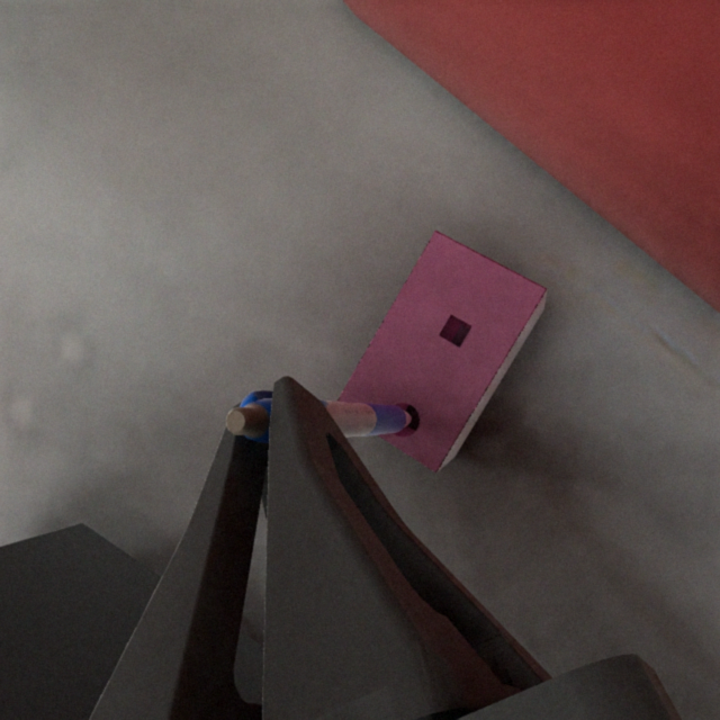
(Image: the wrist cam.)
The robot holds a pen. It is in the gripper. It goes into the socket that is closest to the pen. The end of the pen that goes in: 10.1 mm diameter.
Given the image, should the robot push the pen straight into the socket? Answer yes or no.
No. Swing the pen's rear end 2.5 degrees toward the bottom of the picture, pivoting on its leading end. Shift the pen 2.1 mm left. Then push it straight in.
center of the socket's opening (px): (402, 419)
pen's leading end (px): (406, 418)
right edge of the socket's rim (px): (419, 420)
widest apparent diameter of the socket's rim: 35 px
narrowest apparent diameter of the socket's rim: 33 px
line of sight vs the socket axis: 12.0 degrees
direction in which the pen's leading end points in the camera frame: [0.30, 0.09, 0.95]
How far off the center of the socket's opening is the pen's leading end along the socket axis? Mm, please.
Unclear when looking along the axis: about 0 to 17 mm. A look from the side would help.
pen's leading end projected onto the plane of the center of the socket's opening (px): (407, 418)
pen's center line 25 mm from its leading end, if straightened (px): (392, 421)
